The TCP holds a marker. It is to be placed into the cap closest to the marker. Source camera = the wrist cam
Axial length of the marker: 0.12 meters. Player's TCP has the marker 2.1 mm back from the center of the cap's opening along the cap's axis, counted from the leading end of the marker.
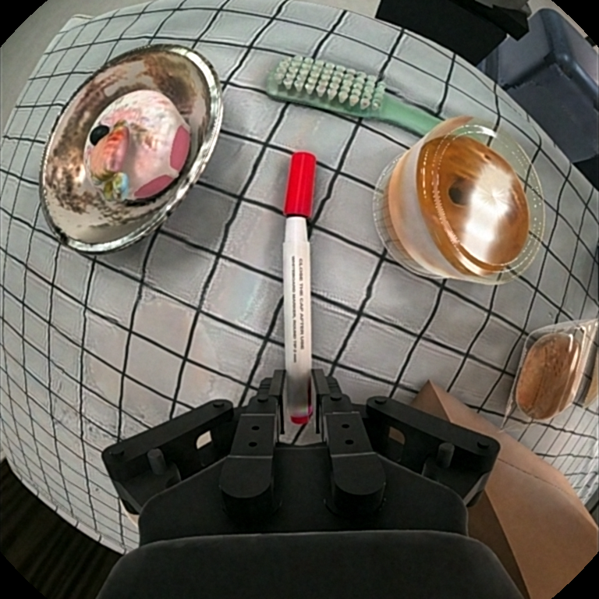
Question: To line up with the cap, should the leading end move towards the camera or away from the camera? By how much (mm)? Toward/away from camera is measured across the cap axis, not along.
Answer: Can't tell exactly from this view: somewhere between 10.0 mm towards and 7.0 mm away. A closer look or another angle would help.
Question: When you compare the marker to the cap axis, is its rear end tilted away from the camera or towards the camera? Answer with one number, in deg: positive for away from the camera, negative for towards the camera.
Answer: -7
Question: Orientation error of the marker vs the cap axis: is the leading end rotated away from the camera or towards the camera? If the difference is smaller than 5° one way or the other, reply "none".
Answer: away
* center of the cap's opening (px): [297, 215]
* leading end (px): [295, 218]
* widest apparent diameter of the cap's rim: 23 px
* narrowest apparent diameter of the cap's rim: 3 px
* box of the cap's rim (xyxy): [285, 213, 308, 217]
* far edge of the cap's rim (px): [296, 217]
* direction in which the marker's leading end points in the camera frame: [-0.02, -1.00, -0.04]
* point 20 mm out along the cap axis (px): [293, 250]
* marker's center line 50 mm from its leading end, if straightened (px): [286, 305]
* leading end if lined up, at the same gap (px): [296, 219]
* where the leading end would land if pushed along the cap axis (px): [296, 215]
